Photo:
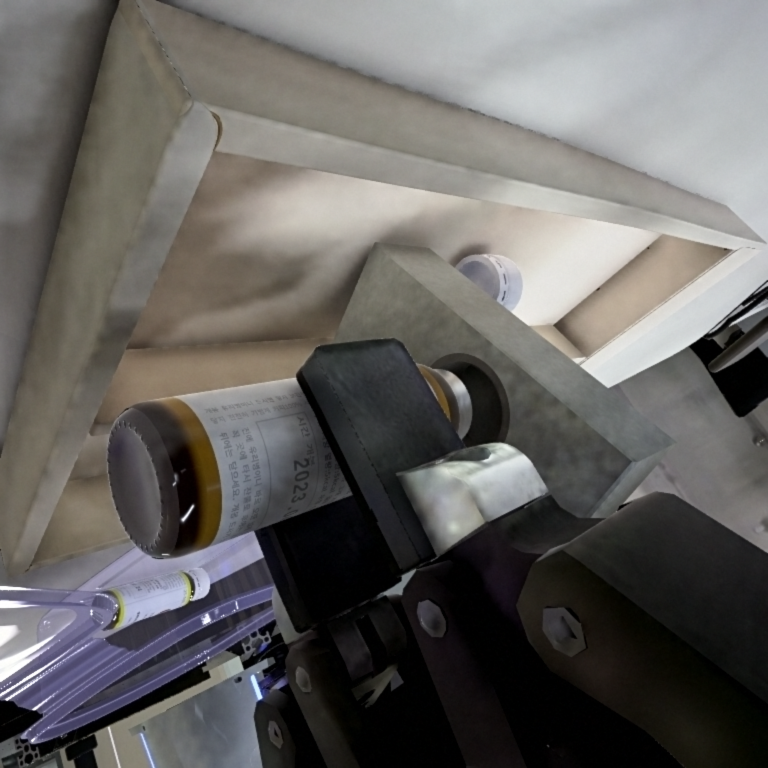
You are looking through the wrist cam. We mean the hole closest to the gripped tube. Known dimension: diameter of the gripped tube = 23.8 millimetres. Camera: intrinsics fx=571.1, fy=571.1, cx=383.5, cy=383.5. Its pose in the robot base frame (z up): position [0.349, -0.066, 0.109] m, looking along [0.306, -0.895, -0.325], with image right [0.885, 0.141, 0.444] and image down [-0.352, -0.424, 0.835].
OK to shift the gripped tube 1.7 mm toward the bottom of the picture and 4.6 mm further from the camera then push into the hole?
Yes. It's already straight, so go ahead.
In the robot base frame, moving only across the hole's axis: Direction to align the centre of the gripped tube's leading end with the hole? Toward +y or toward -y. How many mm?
4.2 mm -y
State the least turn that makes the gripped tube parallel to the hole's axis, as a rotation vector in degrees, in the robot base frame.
[-1, -2, -1]
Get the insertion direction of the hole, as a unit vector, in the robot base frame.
[0.87, -0.49, 0.00]
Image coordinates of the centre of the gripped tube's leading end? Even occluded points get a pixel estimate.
(440, 407)
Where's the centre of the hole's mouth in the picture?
(460, 410)
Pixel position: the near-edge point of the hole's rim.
(501, 401)
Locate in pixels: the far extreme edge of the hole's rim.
(424, 417)
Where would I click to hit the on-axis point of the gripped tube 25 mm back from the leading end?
(362, 427)
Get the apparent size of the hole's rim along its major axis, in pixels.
98
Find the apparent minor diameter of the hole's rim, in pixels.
78
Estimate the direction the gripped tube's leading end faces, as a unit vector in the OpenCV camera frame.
[0.70, -0.13, 0.70]
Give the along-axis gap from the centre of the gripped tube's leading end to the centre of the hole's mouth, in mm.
12.9
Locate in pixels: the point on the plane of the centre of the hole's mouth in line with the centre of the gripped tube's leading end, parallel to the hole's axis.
(473, 400)
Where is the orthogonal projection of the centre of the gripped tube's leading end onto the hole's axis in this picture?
(427, 417)
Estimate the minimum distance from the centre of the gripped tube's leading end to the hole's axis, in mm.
4.9
